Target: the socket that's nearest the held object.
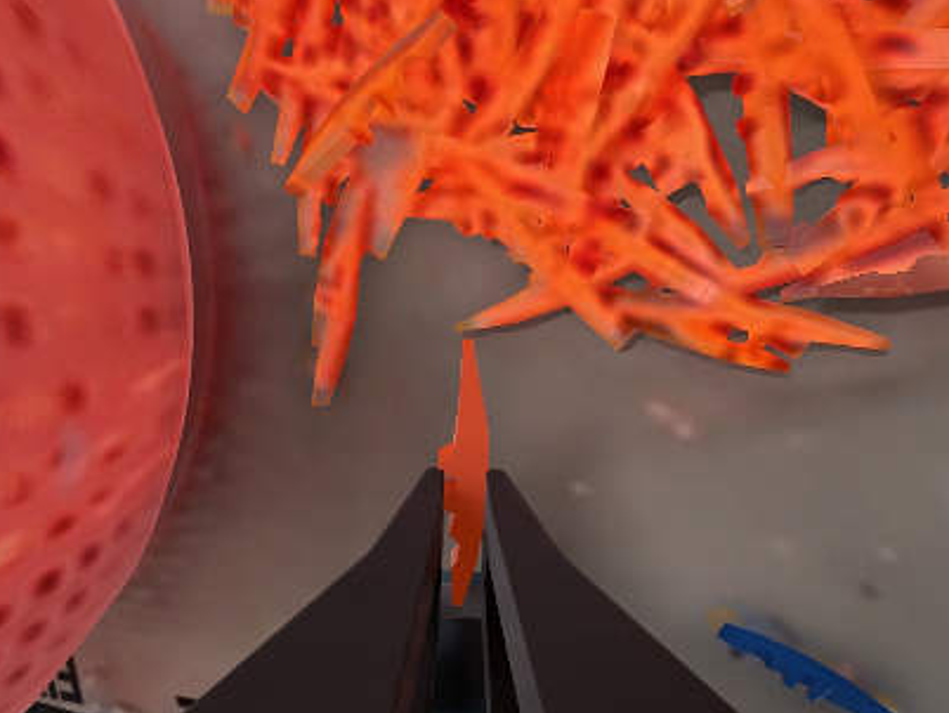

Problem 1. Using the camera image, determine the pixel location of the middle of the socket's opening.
(458, 600)

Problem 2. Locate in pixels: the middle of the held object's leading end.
(457, 596)

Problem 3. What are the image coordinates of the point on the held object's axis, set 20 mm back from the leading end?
(463, 501)

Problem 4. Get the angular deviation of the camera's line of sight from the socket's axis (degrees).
44

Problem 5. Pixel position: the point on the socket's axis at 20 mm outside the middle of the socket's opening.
(463, 518)

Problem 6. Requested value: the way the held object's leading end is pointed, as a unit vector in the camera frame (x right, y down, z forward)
[-0.06, 0.91, 0.40]

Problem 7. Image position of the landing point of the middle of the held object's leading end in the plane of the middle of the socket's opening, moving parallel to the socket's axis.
(456, 608)

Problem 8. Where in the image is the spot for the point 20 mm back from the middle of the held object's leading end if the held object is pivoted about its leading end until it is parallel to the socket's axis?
(462, 511)

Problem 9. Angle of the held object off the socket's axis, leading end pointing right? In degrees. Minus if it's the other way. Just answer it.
0

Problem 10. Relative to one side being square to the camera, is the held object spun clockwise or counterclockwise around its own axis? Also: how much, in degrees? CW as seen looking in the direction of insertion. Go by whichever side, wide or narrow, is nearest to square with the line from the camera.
2 degrees counterclockwise

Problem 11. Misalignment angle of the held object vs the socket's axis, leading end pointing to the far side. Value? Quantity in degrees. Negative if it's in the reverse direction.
-9

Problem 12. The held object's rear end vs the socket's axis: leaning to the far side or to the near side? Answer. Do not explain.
Far side

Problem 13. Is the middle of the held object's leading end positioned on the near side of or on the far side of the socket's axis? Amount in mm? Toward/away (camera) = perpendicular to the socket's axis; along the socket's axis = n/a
2.0 mm to the near side

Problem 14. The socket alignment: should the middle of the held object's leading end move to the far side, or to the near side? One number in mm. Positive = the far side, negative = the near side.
2.0

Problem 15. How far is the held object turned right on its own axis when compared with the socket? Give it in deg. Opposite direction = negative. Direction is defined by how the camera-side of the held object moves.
2
